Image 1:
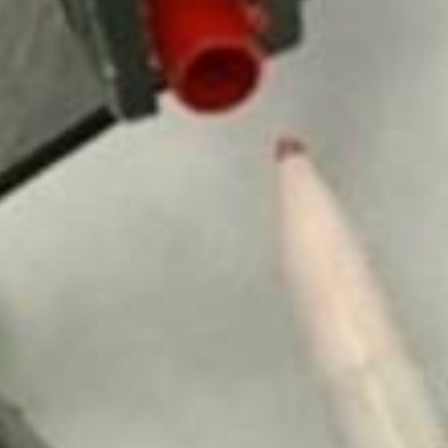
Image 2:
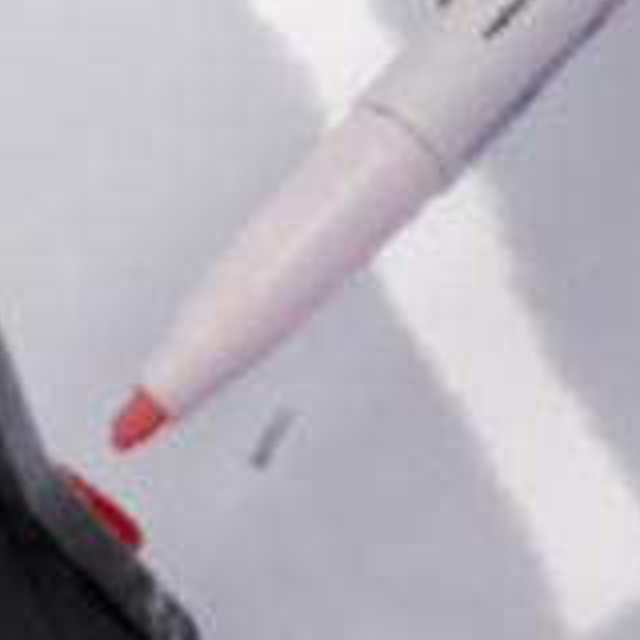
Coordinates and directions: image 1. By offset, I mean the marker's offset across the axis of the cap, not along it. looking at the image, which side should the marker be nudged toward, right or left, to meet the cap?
left
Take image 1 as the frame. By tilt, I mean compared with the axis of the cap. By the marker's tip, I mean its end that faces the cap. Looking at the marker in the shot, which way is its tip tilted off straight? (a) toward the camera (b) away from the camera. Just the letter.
a
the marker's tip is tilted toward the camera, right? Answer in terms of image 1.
yes
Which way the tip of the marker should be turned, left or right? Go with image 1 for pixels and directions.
It should be turned to the left.
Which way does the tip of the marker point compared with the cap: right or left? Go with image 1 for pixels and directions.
Right
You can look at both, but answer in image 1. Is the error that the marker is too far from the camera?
Yes
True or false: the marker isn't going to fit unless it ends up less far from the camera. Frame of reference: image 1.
True
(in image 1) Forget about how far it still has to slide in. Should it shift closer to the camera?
Yes
